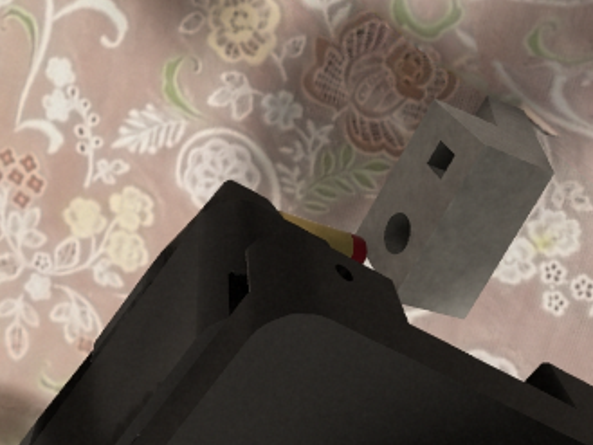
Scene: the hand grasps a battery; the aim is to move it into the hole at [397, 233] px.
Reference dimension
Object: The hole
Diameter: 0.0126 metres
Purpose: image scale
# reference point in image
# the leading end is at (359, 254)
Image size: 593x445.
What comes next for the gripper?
Swing the battery's back end 8.0° away from the camera, pivoting on its leading end. Move the battery 9.0 mm up in the image and 5.6 mm toward the camera. Then guide it straight in.
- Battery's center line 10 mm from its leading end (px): (336, 247)
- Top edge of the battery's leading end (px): (363, 238)
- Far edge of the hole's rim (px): (384, 230)
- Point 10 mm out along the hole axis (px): (372, 225)
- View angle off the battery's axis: 45.4°
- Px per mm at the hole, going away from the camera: 2.1
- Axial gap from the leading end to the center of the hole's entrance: 8.3 mm
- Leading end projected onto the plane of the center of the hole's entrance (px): (379, 259)
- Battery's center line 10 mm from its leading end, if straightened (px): (333, 246)
